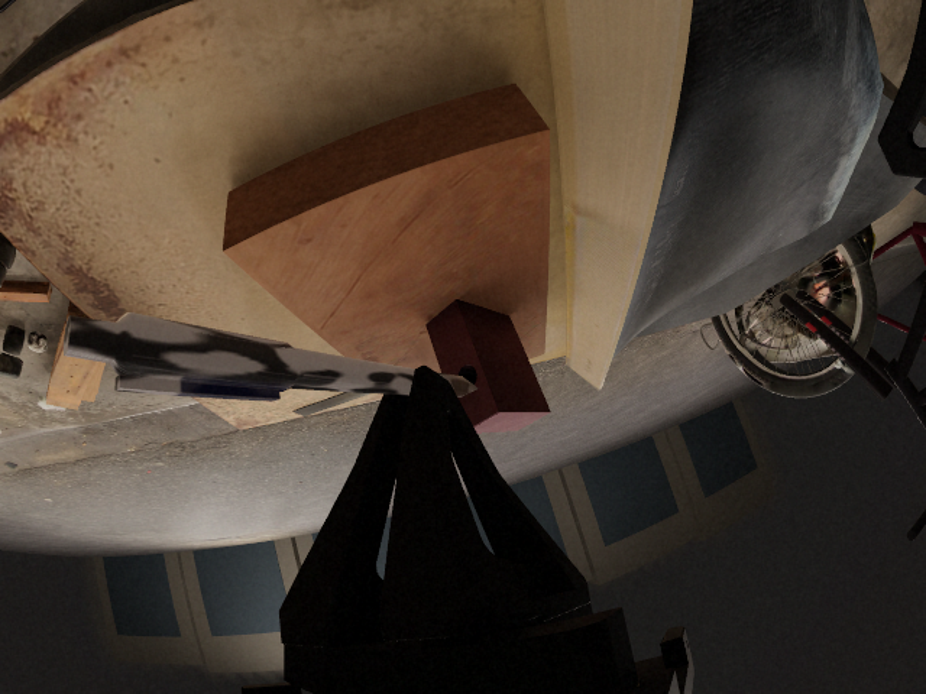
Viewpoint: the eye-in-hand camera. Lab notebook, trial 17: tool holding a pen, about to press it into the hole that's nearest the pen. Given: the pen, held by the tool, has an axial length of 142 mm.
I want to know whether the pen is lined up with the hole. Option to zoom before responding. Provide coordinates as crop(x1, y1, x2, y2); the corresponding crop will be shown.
crop(370, 310, 520, 460)
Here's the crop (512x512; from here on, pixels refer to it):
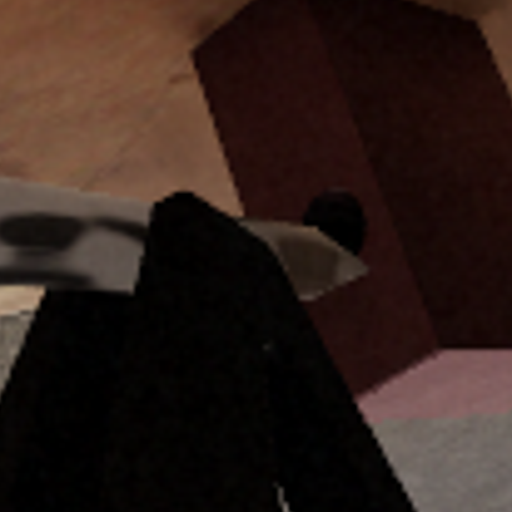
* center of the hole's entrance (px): (332, 231)
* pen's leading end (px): (364, 268)
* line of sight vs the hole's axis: 41°
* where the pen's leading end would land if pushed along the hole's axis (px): (378, 270)
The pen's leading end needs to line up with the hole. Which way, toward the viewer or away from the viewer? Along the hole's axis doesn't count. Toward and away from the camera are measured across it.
away
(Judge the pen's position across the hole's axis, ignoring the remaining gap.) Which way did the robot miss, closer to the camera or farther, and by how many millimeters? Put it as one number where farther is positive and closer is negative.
-8 mm
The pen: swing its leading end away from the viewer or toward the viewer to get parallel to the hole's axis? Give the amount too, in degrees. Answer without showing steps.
15° toward
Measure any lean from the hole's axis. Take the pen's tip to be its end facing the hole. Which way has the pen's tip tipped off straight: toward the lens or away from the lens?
Away from the lens, by 15°.
